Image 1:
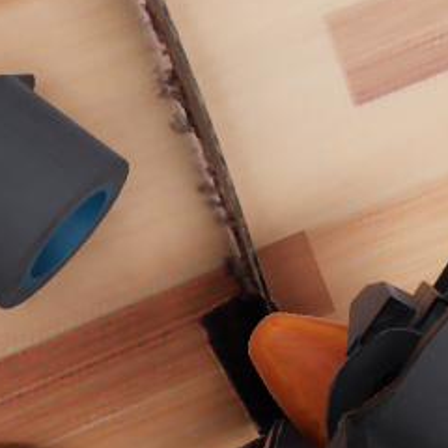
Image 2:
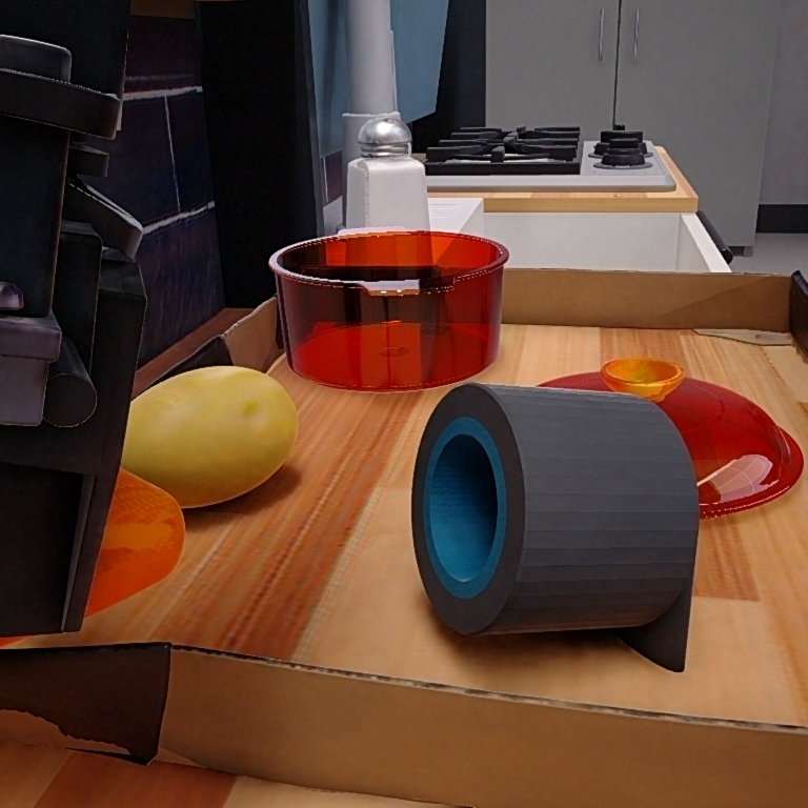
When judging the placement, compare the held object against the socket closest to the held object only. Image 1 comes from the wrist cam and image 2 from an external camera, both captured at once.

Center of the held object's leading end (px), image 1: (255, 328)
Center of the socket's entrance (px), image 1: (70, 234)
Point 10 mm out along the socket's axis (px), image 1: (103, 258)
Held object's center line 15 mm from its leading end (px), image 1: (305, 362)
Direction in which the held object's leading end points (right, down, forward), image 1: [-0.83, -0.55, 0.02]
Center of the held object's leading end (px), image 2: (183, 535)
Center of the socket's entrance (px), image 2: (461, 506)
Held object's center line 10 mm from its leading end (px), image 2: (113, 535)
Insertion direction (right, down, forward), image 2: [0.92, 0.05, 0.40]
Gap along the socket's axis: 49.9 mm
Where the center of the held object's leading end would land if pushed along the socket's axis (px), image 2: (478, 534)
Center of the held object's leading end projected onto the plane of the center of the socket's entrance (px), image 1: (91, 207)

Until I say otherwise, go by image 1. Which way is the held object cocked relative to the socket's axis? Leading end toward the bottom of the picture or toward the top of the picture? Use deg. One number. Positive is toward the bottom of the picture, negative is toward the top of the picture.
+3

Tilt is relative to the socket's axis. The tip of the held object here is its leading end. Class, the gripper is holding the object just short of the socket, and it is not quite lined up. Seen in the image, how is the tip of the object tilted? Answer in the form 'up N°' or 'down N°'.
down 3°

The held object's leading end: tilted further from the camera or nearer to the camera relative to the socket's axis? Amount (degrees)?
3° further
